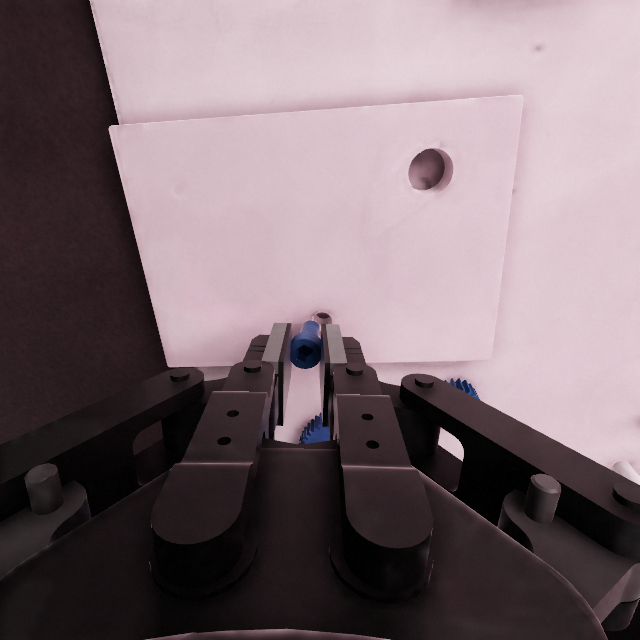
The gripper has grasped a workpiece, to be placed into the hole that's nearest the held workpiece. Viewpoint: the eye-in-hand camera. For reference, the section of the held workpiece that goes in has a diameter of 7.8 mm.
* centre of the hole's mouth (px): (322, 321)
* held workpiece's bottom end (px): (310, 328)
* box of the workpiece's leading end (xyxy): [301, 320, 319, 336]
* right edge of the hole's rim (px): (331, 323)
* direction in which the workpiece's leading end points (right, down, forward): [0.06, -0.33, 0.94]
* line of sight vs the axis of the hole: 25 degrees
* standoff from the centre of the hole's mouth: 4.5 mm
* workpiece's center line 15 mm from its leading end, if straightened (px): (307, 344)
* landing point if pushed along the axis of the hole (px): (311, 324)
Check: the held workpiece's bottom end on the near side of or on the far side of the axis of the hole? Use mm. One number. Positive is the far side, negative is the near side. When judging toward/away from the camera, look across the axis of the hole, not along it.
2.1
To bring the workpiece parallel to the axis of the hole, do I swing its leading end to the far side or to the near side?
near side
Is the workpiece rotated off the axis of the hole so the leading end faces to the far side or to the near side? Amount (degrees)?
5 degrees to the far side
